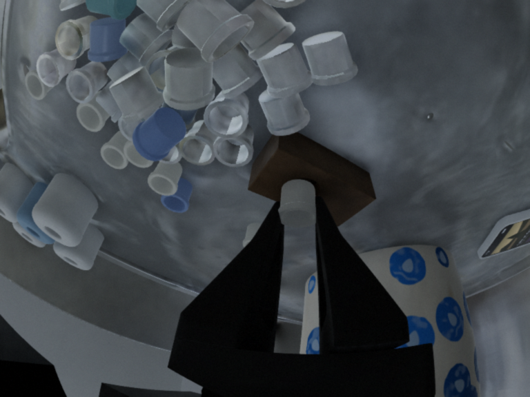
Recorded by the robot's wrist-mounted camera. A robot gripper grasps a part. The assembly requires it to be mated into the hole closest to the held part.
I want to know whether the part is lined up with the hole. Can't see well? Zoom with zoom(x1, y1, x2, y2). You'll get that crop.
zoom(240, 130, 340, 230)
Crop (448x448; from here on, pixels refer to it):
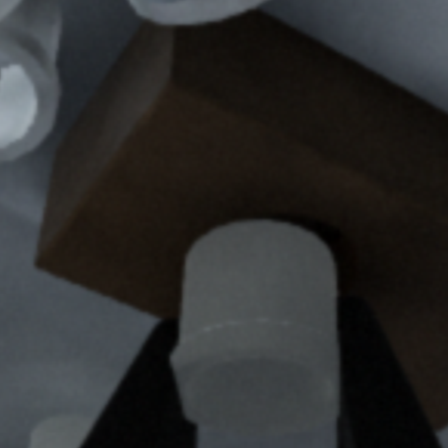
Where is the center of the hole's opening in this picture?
(281, 269)
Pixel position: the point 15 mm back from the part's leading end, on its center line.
(259, 379)
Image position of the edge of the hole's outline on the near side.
(281, 213)
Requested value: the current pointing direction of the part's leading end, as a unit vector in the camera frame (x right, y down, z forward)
[0.08, -0.84, 0.54]
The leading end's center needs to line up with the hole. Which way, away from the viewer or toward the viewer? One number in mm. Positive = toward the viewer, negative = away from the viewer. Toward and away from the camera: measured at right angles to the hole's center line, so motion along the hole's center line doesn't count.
-3.8
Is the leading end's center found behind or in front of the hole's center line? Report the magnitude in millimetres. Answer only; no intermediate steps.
in front, 3.8 mm
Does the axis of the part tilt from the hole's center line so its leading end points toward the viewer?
yes
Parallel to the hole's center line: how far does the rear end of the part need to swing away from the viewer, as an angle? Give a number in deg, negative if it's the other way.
-7
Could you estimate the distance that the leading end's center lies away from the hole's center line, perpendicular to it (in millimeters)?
4.6 mm
